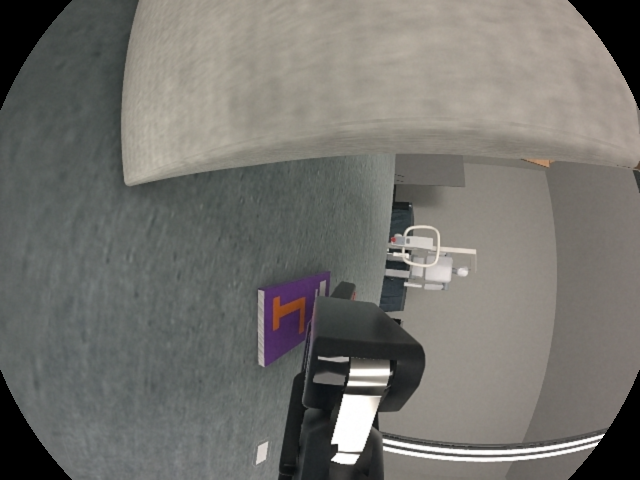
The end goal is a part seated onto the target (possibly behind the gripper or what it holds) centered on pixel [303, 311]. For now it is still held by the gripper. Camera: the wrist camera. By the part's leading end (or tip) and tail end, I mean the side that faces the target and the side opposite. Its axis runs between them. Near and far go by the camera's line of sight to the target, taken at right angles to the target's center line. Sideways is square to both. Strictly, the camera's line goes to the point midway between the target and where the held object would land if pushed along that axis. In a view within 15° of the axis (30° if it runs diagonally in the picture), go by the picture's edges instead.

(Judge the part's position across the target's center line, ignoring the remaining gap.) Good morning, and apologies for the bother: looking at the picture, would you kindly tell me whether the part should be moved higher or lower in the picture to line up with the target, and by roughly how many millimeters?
Higher, by 8.6 mm
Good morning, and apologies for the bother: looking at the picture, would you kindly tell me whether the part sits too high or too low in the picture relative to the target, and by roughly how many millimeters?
Too low, by 8.6 mm
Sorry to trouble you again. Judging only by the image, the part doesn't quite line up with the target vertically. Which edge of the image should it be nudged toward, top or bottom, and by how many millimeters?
Top, 8.6 mm
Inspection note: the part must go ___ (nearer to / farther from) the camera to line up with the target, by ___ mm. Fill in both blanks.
Nearer to, 5.4 mm
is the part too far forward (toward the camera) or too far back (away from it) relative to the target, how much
too far back, 5.4 mm
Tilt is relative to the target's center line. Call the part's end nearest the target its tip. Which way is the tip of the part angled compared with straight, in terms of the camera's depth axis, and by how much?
Toward the camera, 12.9°
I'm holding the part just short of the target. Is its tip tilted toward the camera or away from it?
Toward the camera.
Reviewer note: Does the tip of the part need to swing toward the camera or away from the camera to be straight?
The tip needs to swing 12.9° away from the camera.
